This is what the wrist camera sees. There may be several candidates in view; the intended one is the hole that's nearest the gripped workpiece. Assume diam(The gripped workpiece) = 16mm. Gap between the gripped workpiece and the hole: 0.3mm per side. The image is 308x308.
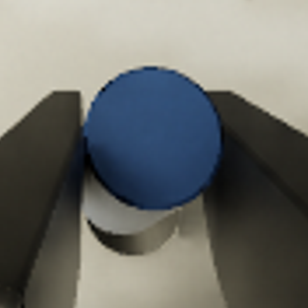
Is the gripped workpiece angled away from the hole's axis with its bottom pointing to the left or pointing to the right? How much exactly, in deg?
5° left

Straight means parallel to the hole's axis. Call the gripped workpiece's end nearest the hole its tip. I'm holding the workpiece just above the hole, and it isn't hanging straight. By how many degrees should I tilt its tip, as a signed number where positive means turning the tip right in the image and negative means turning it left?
5°

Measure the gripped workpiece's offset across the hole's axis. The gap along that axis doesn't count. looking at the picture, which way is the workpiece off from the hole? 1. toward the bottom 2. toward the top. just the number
2

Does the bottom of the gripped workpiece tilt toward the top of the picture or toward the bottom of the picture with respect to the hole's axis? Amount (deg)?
7° up

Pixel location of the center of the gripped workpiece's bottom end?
(122, 183)

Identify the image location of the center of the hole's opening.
(133, 202)

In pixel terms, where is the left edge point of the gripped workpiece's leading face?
(74, 183)

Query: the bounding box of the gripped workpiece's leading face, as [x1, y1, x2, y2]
[74, 134, 170, 234]

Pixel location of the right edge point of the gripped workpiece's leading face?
(170, 183)

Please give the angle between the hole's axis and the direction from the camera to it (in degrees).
12

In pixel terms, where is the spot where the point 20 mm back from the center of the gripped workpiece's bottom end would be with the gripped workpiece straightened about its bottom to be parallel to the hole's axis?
(121, 151)

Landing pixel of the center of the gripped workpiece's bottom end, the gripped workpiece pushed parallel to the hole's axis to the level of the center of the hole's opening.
(123, 190)
